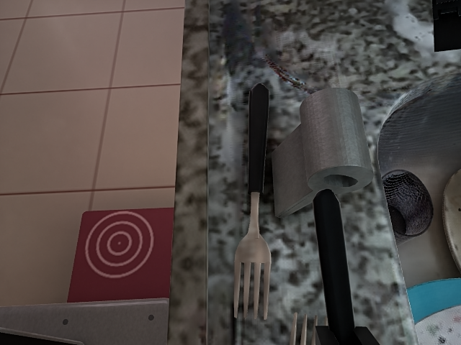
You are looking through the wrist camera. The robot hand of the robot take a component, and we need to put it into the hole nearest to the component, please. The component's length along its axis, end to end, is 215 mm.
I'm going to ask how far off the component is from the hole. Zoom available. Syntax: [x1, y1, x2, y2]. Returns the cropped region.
[240, 140, 400, 300]
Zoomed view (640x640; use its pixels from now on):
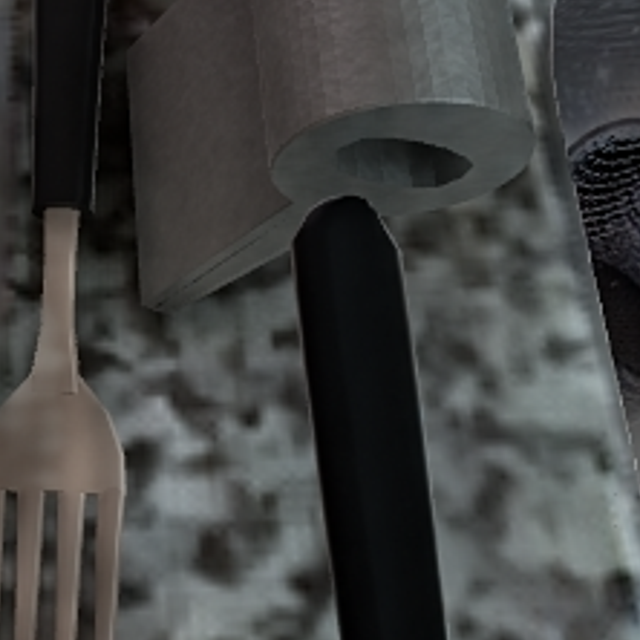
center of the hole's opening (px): (401, 163)
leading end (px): (340, 207)
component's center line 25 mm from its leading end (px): (362, 380)
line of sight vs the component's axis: 66°
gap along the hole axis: 7.0 mm
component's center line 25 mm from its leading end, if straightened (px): (362, 380)
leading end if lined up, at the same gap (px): (407, 208)
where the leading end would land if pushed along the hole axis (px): (334, 162)

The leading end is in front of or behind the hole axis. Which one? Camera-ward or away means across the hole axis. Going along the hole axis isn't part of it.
in front

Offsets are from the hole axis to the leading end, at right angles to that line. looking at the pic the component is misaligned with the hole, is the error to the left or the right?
to the left

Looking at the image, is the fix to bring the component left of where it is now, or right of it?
The fix is to bring it right.
